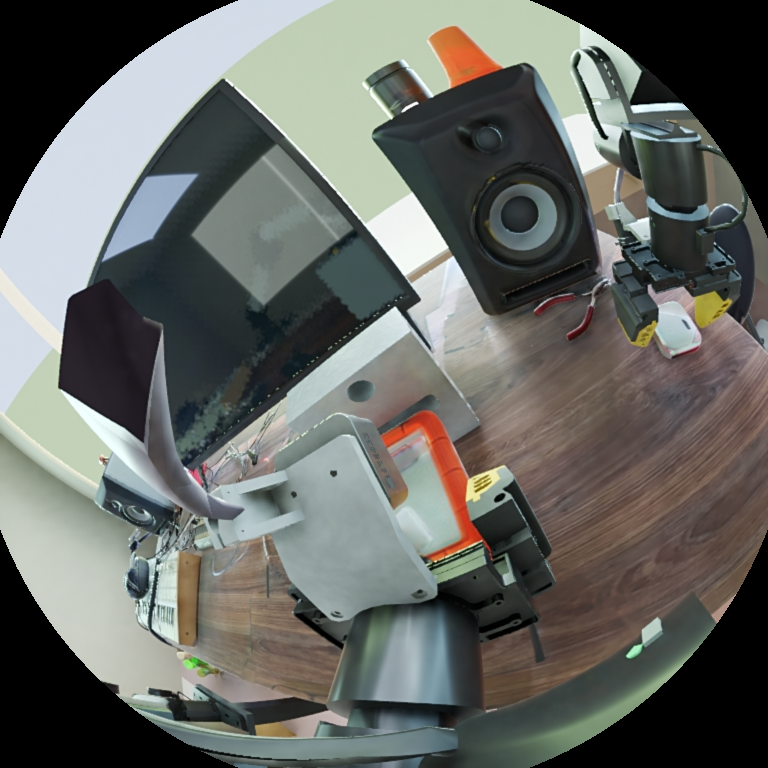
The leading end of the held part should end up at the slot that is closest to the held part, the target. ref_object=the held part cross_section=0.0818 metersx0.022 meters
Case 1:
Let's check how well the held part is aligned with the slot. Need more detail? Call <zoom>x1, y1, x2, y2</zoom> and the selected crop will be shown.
<zoom>250, 350, 540, 640</zoom>
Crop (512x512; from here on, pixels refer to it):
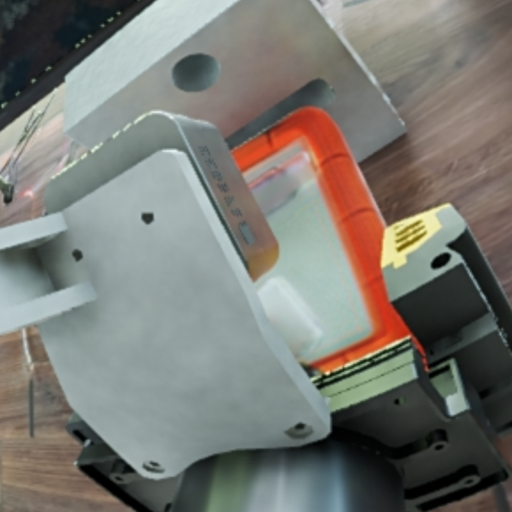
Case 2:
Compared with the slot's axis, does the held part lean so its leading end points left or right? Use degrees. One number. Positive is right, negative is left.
0.2
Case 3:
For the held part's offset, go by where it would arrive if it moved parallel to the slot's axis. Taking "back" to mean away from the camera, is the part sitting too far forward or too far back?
too far forward
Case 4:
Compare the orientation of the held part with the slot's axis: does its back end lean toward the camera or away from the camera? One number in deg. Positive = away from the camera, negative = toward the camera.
0.2
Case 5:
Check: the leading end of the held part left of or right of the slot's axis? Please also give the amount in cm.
Left, 0.75 cm
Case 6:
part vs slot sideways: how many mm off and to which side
7.5 mm, left
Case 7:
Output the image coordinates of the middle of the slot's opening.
[264, 130]
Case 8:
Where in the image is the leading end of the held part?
[254, 148]
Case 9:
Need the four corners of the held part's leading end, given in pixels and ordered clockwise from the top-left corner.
[188, 174], [303, 102], [321, 121], [211, 188]
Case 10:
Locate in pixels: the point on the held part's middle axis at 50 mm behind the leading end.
[282, 234]
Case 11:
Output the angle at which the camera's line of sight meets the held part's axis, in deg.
51.9°
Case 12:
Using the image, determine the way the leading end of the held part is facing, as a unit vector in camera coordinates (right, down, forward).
[-0.22, -0.63, 0.75]
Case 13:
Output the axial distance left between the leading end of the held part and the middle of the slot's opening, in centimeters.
1.42 cm
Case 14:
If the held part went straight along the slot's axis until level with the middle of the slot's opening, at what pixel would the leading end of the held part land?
[247, 127]
